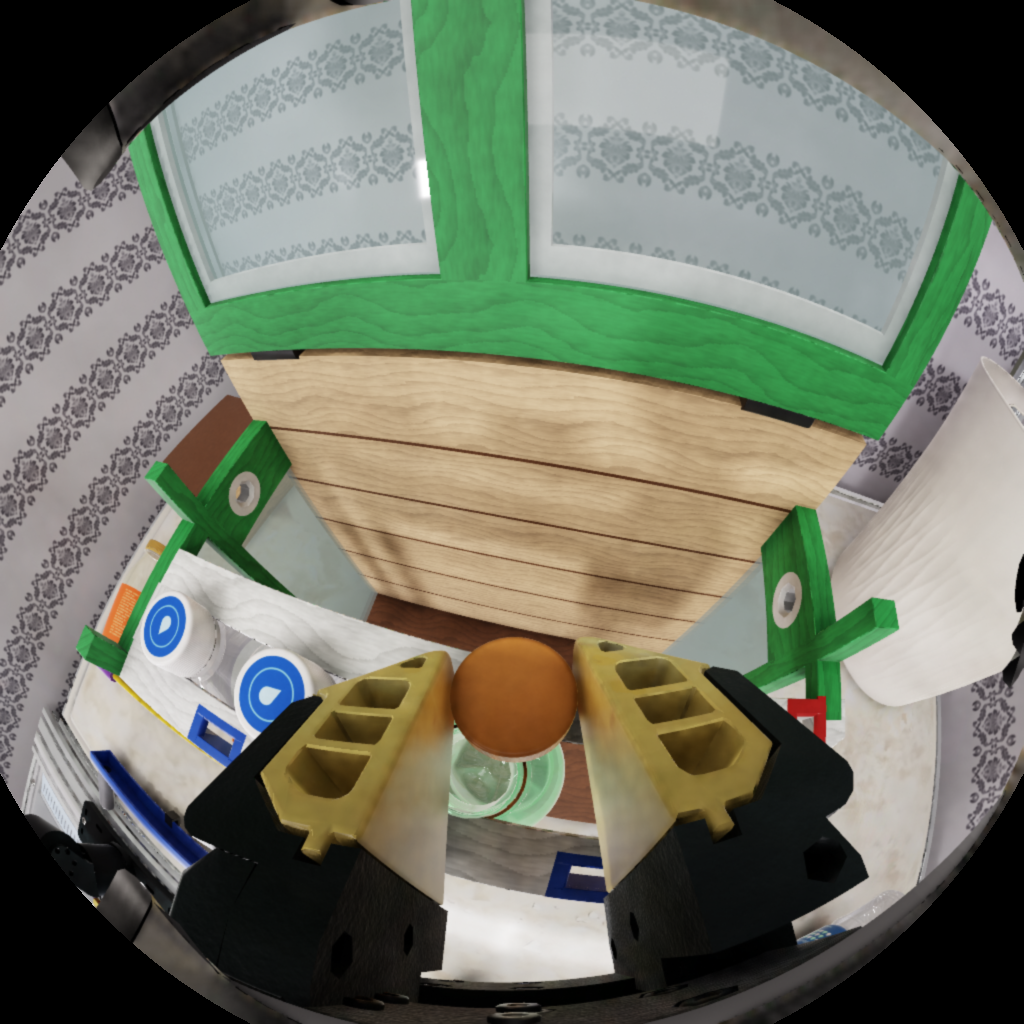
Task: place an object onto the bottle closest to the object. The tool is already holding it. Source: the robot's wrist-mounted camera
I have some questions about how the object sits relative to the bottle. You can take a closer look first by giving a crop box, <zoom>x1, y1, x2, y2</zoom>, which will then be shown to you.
<zoom>400, 560, 720, 880</zoom>
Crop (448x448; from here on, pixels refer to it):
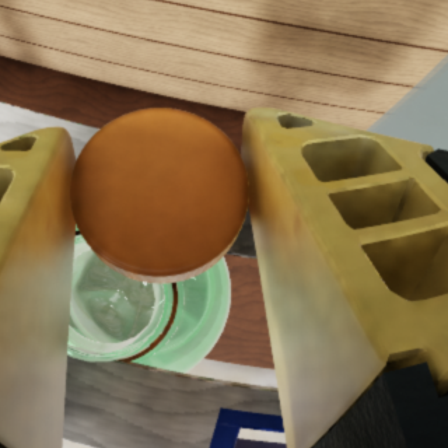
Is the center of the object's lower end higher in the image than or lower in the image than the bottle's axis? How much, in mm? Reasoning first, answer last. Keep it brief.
Leading end at (160, 203), bottle at (94, 298)
Gap along the axis ≈ 2.9 mm
Pushed straight on, it lands at (160, 205)
Its miss has a component of 94.1 px up in the image
Scale that way ≈ 5.2 px/mm
Offset = 94.1 / 5.2 = 18.1 mm
Answer: 18.1 mm higher
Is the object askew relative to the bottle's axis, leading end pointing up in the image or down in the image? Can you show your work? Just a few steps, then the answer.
Leading end at (160, 203)
10 mm back along its center line: (159, 191)
If it were straight, that would be at (159, 195)
The difference has a component of 4.7 px up in the image
At about 5.82 px/mm, that's 4.7 / 5.82 = 0.8 mm
Its back end leans asin(0.8 / 10) = 5° that way, so its leading end points down in the image
Answer: Down
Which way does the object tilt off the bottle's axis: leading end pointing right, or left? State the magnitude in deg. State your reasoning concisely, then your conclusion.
Leading end at (160, 203)
10 mm back along its center line: (159, 191)
If it were straight, that would be at (159, 195)
The difference has a component of 0.2 px right
At about 6.1 px/mm, that's 0.2 / 6.1 = 0.0 mm
Its back end leans asin(0.0 / 10) = 0° that way
Answer: 0°
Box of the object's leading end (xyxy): [78, 128, 243, 283]
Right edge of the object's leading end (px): (243, 201)
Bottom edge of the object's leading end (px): (160, 283)
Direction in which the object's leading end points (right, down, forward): [0.03, 0.64, 0.77]
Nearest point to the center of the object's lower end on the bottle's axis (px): (92, 298)
